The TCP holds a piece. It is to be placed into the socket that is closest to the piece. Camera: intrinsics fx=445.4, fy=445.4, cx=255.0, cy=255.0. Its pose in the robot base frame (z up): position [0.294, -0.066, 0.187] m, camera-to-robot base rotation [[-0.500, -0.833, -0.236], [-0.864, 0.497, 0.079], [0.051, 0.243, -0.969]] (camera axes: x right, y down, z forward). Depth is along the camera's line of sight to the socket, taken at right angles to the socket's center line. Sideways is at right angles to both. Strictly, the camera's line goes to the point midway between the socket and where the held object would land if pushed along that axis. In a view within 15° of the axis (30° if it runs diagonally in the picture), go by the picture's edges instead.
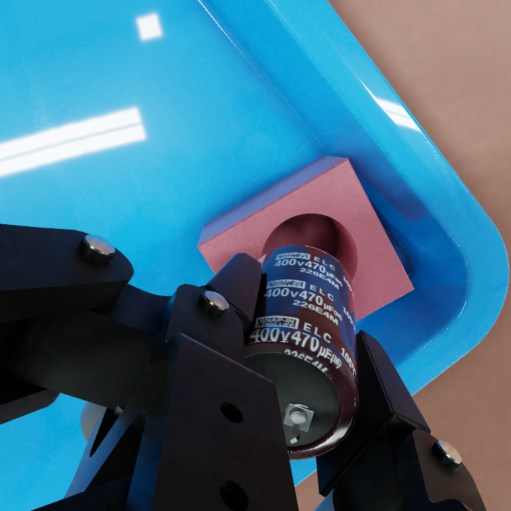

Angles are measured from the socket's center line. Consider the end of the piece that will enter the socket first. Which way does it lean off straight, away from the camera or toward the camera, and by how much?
Toward the camera, 2°

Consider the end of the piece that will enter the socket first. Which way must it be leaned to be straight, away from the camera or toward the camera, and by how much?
Away from the camera, 2°

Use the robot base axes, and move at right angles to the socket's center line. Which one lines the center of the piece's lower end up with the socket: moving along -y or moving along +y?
-y

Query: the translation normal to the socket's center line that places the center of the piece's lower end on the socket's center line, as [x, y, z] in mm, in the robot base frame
[0.6, -7.6, 0.0]

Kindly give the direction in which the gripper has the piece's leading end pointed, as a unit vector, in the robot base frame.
[0.03, -0.28, -0.96]

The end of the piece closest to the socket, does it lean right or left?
It leans right.

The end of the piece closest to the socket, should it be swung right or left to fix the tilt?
It should be swung left.

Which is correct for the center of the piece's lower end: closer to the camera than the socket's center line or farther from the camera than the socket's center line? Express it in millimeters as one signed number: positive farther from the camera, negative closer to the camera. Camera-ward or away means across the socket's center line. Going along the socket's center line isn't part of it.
0.8

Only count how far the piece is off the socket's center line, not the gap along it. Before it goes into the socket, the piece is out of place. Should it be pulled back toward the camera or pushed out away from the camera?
Pulled back
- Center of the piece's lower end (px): (299, 293)
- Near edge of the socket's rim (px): (286, 219)
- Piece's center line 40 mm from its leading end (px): (282, 383)
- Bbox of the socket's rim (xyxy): [260, 213, 357, 307]
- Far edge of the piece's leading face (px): (323, 335)
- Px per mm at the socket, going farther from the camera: 2.9
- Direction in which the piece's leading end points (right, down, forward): [0.18, -0.40, 0.90]
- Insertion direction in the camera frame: [-0.05, -0.24, 0.97]
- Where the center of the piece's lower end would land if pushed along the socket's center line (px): (290, 274)
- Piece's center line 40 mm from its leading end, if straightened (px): (327, 357)
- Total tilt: 16°
